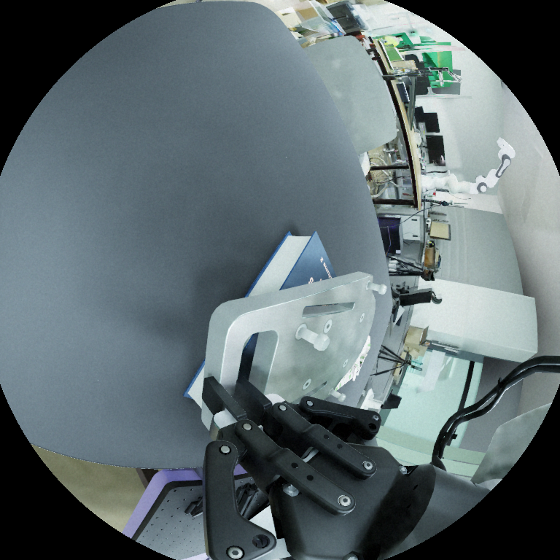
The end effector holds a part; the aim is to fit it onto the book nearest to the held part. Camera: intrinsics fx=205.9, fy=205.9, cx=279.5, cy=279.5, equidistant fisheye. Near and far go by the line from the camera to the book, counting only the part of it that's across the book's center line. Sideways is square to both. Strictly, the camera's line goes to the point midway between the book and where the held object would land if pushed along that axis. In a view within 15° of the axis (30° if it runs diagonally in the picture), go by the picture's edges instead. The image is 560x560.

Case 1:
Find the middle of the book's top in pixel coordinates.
(301, 349)
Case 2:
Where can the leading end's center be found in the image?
(315, 345)
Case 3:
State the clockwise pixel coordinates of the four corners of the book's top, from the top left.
(316, 230), (349, 307), (288, 428), (202, 419)
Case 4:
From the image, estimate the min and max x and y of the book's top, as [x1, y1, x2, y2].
[202, 230, 349, 428]
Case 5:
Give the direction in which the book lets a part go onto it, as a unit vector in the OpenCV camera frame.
[-0.74, -0.15, 0.65]
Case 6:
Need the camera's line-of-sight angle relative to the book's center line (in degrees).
61°
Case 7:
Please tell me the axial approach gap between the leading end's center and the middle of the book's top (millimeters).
24.6 mm
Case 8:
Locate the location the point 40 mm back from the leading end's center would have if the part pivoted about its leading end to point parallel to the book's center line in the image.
(346, 356)
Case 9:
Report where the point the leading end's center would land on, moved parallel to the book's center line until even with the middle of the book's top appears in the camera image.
(299, 339)
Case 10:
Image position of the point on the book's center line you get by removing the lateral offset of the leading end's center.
(317, 355)
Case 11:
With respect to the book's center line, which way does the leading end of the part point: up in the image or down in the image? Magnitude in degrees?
Up, 7°
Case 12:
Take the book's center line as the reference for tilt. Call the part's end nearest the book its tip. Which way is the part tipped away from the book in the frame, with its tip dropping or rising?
rising
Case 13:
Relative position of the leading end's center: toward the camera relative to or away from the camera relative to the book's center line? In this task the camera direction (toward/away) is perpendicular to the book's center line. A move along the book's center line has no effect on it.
Toward
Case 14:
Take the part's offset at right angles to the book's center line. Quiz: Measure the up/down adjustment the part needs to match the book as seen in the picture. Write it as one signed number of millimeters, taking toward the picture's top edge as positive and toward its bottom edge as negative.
-10.9 mm
